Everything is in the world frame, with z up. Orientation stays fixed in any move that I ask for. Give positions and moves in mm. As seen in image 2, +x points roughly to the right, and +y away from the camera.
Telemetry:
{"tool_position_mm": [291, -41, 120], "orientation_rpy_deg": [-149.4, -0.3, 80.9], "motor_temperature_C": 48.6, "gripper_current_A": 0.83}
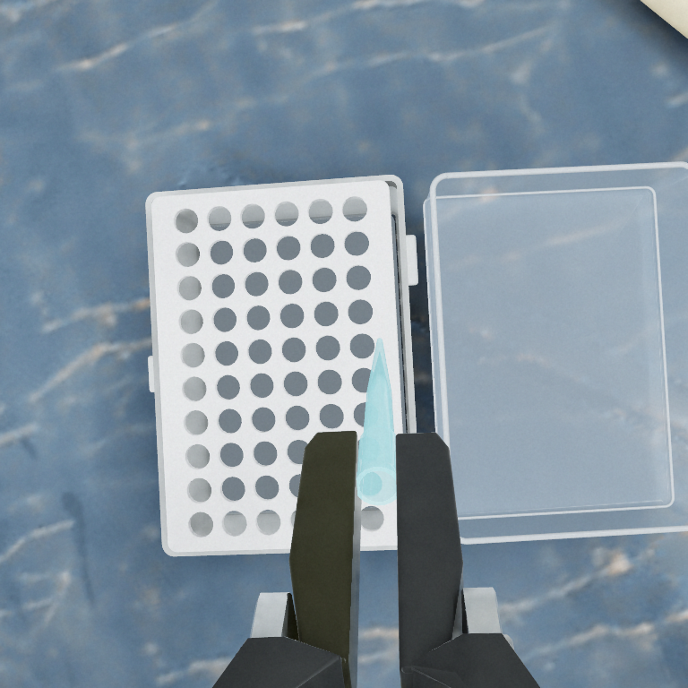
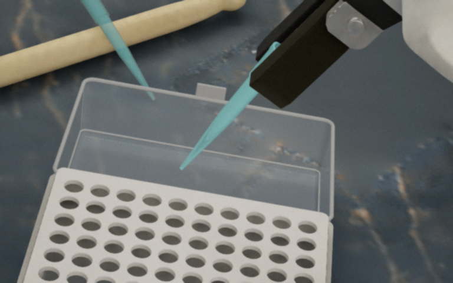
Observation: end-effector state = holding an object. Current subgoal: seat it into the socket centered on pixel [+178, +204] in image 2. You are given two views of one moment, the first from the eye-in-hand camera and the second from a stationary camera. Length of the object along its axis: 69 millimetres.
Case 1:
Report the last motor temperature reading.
48.6 C
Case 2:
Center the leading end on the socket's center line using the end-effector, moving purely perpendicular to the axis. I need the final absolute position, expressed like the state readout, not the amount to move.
[291, -47, 120]
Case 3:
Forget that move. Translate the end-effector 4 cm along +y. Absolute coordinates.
[291, -1, 120]
